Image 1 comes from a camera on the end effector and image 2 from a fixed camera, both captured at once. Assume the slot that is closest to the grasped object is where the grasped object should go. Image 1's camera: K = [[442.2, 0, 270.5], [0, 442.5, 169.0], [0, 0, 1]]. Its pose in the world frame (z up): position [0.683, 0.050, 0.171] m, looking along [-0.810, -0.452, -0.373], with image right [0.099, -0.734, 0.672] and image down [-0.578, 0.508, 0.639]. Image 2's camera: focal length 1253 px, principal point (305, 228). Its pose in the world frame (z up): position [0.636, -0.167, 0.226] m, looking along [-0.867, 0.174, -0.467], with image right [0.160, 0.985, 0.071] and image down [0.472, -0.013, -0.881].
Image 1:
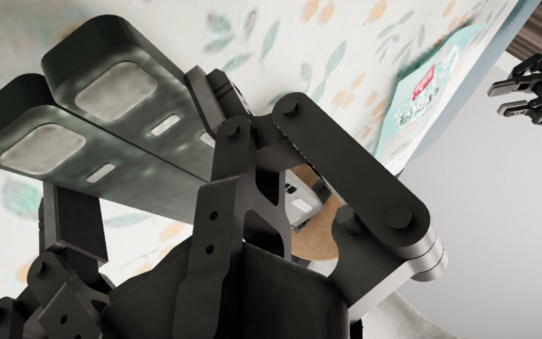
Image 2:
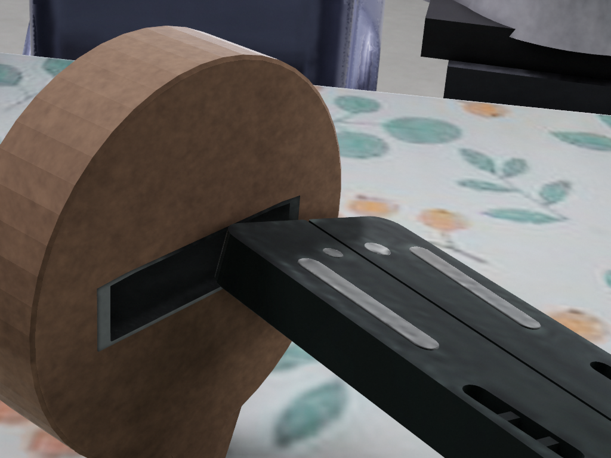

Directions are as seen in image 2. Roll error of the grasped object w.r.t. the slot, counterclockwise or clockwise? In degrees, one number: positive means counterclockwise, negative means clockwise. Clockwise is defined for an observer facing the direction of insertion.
-13.4
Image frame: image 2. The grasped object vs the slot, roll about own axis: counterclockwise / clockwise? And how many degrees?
Clockwise, 13.4 degrees
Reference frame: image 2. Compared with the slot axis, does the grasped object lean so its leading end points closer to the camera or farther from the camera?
Farther
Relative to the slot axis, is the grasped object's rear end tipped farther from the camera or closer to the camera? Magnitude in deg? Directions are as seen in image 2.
Closer, 6.4 degrees
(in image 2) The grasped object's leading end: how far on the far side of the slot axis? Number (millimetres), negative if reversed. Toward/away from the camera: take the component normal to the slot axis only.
24.3
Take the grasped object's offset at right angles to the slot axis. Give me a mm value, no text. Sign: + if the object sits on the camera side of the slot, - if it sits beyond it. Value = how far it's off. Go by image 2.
-24.3
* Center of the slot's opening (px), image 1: (316, 196)
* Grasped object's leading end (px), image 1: (291, 220)
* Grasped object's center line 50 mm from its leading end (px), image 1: (273, 210)
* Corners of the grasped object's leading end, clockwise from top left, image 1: (261, 231), (314, 196), (322, 209), (269, 245)
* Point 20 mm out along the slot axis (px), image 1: (309, 195)
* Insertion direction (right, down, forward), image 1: [0.40, 0.11, 0.91]
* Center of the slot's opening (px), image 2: (205, 267)
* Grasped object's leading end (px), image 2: (299, 242)
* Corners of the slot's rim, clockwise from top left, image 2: (110, 284), (290, 201), (286, 253), (110, 342)
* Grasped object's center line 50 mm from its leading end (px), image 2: (434, 335)
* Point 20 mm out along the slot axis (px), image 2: (265, 298)
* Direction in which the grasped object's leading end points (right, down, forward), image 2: [-0.64, -0.43, 0.63]
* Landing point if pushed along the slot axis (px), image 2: (282, 235)
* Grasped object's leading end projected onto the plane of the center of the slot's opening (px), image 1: (294, 220)
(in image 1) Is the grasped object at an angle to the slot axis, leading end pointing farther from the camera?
Yes
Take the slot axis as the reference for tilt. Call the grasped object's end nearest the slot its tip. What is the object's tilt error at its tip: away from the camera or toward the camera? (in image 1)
The tip is off by 4.1° away from the camera.
